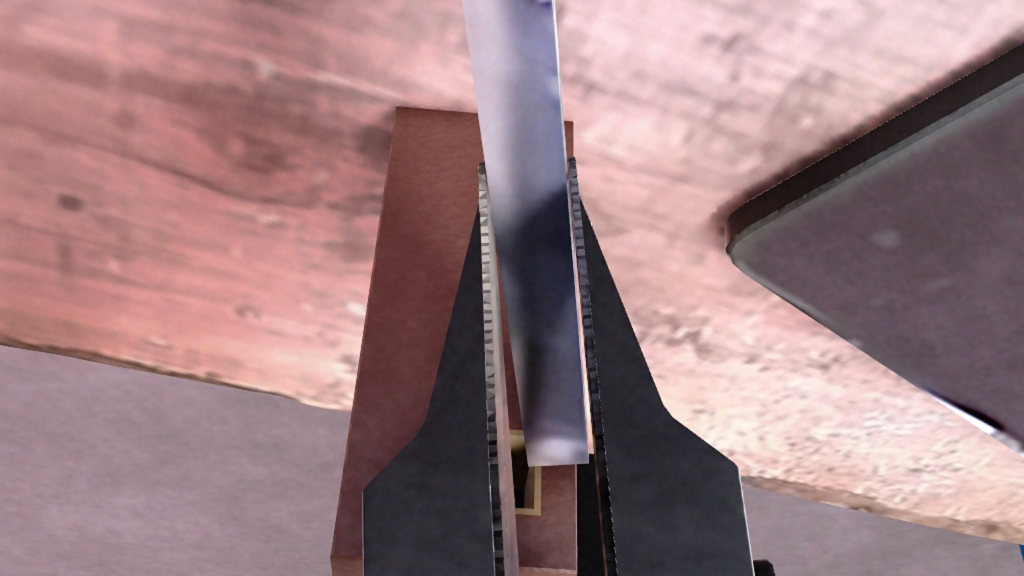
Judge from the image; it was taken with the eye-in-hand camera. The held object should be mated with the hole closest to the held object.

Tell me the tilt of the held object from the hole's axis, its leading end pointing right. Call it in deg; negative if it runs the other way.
12
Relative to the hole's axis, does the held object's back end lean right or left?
Left
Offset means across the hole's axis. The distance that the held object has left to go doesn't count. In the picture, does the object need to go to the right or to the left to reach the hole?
It needs to go to the left.
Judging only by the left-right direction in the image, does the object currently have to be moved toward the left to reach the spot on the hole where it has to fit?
Yes
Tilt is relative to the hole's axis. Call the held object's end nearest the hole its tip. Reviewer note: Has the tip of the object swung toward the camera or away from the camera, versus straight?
The tip has swung 8° toward the camera.
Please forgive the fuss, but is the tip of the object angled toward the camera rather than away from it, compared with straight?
Yes
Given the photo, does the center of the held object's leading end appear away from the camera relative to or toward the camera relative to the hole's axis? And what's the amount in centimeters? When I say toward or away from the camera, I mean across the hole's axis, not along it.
Away, 0.19 cm
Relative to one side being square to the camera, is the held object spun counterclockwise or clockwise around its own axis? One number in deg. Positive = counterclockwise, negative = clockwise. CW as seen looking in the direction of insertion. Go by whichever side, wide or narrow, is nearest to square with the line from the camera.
-4
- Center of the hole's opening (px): (494, 469)
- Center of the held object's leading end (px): (558, 441)
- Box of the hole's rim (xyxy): [451, 431, 535, 509]
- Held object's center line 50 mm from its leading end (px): (523, 127)
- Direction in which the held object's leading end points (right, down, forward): [0.10, 0.74, 0.67]
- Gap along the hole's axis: 0.77 cm
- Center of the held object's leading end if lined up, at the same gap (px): (499, 441)
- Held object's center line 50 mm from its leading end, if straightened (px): (621, 184)
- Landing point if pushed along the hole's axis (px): (551, 468)
